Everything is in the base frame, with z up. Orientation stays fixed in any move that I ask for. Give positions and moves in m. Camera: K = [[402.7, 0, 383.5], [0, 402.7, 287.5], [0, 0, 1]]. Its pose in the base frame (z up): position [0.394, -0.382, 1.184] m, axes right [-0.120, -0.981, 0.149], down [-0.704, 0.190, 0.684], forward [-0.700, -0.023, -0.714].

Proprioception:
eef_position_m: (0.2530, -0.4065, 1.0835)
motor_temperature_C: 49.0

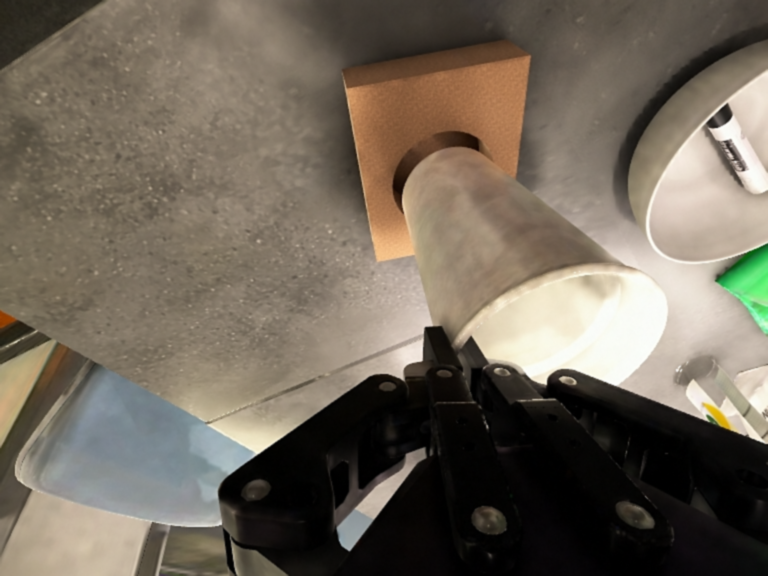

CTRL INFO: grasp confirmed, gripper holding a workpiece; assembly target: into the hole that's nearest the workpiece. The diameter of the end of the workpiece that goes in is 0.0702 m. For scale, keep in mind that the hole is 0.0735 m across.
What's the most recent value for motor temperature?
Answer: 49.0 C

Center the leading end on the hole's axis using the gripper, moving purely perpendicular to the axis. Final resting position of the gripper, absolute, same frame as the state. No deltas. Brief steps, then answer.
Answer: Now at (0.2530, -0.4065, 1.0835)
Move by (-0.0008, -0.0008, 0.0000)
x: 0.2530 - 0.0008 = 0.2522
y: -0.4065 - 0.0008 = -0.4073
z: 1.0835 + 0.0000 = 1.0835
Final answer: (0.2522, -0.4073, 1.0835)
